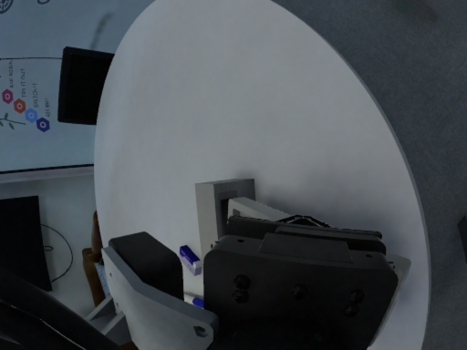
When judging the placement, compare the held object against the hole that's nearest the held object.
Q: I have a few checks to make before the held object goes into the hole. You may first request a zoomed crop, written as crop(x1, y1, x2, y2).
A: crop(140, 80, 410, 350)
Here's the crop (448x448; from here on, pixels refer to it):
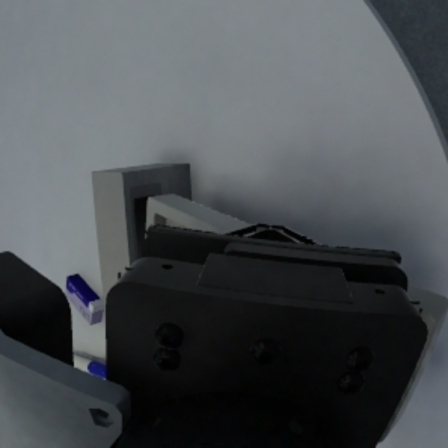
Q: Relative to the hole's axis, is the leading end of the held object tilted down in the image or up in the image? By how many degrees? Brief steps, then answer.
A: Leading end at (157, 241)
50 mm back along its center line: (213, 273)
If it were straight, that would be at (223, 255)
The difference has a component of 20.3 px down in the image
At about 1.98 px/mm, that's 20.3 / 1.98 = 10.3 mm
Its tail end leans asin(10.3 / 50) = 12° that way, so its leading end points up in the image
Final answer: up, 12°
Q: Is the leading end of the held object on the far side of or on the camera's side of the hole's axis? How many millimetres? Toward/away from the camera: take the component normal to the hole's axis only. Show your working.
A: Leading end at (157, 241), hole at (150, 244)
Gap along the axis ≈ 8.8 mm
Pushed straight in, it lands at (147, 239)
Its miss has a component of 3.8 px towards the camera
Scale that way ≈ 1.21 px/mm
Offset = 3.8 / 1.21 = 3.1 mm
Final answer: camera's side, 3.1 mm
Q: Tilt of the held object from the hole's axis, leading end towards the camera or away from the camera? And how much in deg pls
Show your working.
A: Leading end at (157, 241)
50 mm back along its center line: (213, 273)
If it were straight, that would be at (223, 255)
The difference has a component of 3.4 px towards the camera
At about 1.2 px/mm, that's 3.4 / 1.2 = 2.8 mm
Its tail end leans asin(2.8 / 50) = 3° that way, so its leading end points away from the camera
Final answer: away, 3°
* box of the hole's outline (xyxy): [133, 193, 165, 294]
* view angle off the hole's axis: 42°
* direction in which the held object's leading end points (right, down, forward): [-0.56, -0.17, 0.81]
